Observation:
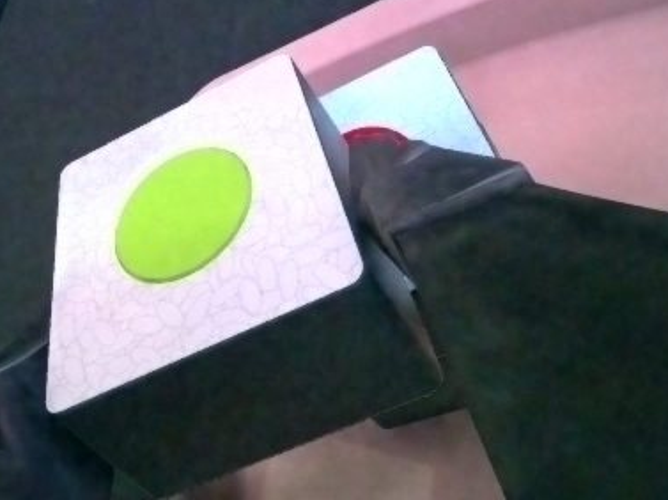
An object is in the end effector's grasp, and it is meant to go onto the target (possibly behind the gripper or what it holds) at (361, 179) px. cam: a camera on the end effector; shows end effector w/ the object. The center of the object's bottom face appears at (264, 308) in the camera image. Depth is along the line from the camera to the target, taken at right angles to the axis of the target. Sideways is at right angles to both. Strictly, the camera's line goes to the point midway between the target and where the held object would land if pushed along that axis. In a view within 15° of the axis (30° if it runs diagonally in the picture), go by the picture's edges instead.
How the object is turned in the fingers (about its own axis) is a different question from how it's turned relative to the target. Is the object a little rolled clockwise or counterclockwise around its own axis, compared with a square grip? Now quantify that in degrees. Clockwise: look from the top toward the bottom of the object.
counterclockwise, 1°
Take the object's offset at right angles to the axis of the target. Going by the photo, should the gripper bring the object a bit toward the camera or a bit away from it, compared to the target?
A bit away from the camera, 10.2 mm.
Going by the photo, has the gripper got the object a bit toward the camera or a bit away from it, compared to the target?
A bit toward the camera, 10.2 mm.
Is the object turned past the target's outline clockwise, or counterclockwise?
counterclockwise
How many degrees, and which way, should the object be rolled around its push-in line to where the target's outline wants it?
2° clockwise.
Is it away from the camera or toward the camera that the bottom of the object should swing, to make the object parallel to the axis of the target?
away
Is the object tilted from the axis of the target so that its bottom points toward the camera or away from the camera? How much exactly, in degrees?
toward, 7°
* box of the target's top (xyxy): [230, 38, 544, 345]
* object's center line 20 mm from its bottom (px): (186, 216)
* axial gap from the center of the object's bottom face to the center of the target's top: 9.3 mm
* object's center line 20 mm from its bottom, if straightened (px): (184, 238)
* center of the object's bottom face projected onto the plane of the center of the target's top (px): (295, 335)
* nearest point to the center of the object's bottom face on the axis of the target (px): (335, 147)
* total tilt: 8°
